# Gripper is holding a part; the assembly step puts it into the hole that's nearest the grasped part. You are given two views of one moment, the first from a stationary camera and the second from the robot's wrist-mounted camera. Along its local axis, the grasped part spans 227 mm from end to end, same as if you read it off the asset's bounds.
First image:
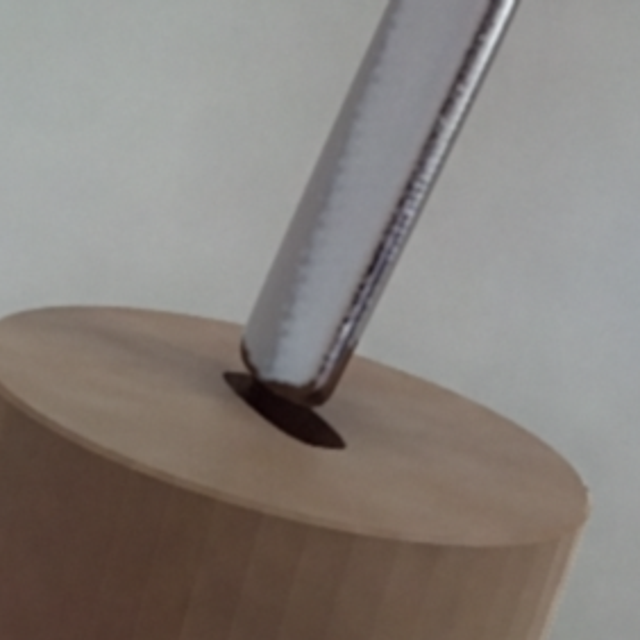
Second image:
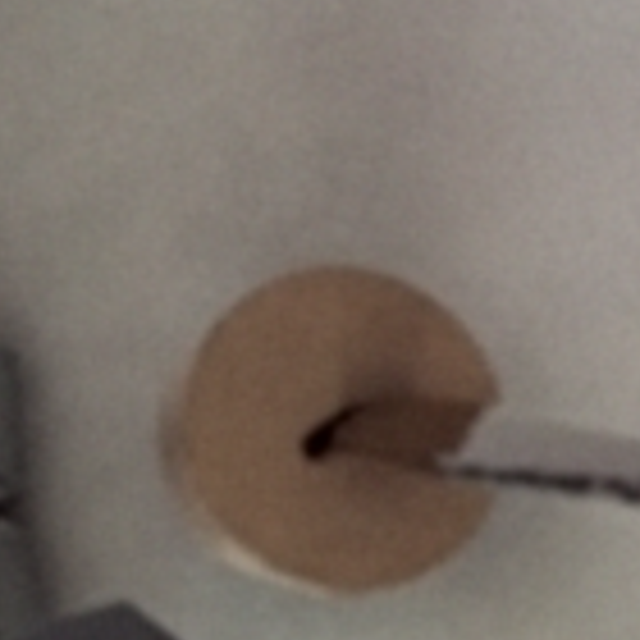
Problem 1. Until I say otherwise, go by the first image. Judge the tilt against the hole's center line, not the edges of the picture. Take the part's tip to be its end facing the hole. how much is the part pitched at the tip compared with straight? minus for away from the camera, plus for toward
+4.7°

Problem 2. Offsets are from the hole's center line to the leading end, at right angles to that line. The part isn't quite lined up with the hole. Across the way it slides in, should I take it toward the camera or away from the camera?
toward

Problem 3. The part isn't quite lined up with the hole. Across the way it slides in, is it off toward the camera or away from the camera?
away

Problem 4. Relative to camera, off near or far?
Far

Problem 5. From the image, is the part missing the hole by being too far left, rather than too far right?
Yes

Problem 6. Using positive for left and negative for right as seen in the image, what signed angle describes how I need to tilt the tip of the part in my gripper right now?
-8.8°
